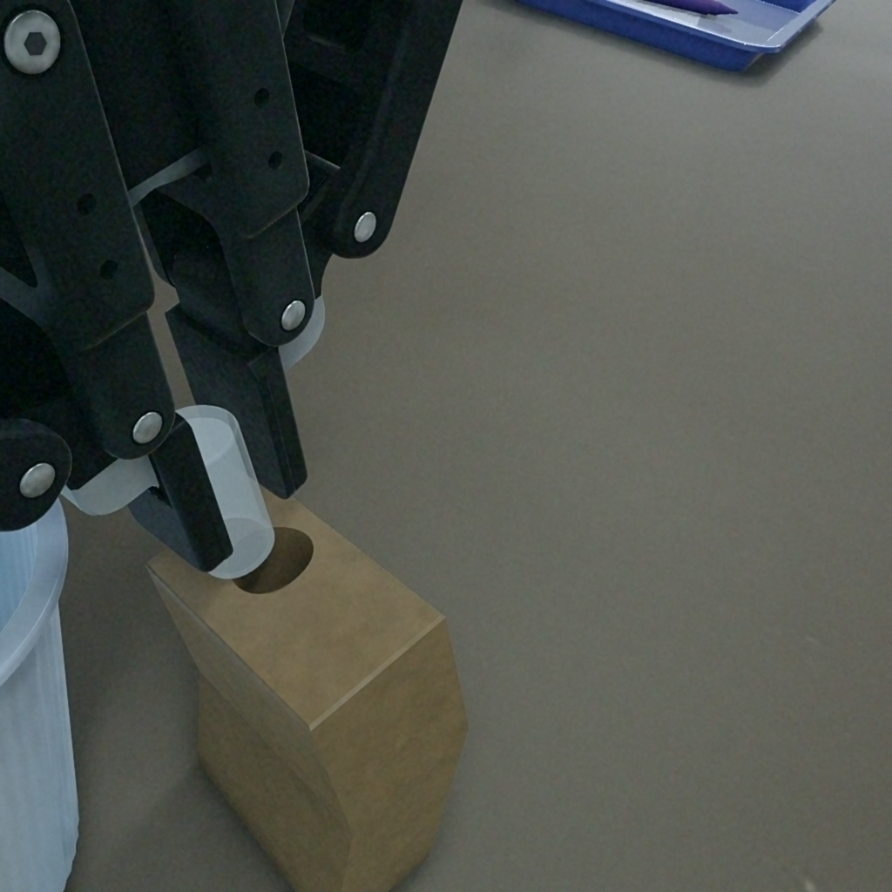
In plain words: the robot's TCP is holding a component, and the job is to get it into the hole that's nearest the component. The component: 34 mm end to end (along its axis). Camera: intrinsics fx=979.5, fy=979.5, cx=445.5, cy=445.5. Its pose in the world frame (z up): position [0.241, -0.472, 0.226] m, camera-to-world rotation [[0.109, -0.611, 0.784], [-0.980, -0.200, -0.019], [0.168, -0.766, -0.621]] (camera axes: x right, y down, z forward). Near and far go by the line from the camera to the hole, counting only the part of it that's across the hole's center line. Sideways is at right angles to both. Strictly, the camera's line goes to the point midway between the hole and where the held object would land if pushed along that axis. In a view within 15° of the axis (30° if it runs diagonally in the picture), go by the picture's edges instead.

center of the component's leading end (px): (234, 544)
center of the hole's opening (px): (269, 558)
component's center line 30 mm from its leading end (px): (201, 449)
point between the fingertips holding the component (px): (220, 500)
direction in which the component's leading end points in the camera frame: [0.03, 0.63, 0.77]
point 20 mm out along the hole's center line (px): (243, 488)
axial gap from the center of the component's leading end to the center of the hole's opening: 4 mm
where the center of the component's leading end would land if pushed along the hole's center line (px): (239, 556)

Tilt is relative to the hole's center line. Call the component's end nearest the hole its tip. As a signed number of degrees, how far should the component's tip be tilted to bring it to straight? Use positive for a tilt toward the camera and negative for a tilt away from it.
+10°

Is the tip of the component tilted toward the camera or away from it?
away

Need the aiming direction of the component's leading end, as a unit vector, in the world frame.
[0.22, -0.17, -0.96]

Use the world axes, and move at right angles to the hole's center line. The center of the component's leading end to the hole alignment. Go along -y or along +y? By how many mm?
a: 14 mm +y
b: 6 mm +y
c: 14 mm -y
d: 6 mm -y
d

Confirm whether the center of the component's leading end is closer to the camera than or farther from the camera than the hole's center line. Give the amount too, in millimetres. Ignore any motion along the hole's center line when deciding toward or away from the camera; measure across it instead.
farther, 4 mm

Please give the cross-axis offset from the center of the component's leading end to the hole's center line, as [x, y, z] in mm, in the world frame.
[-0.7, -6.3, 1.8]

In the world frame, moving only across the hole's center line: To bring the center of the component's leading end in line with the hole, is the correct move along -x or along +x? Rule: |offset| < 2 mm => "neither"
neither
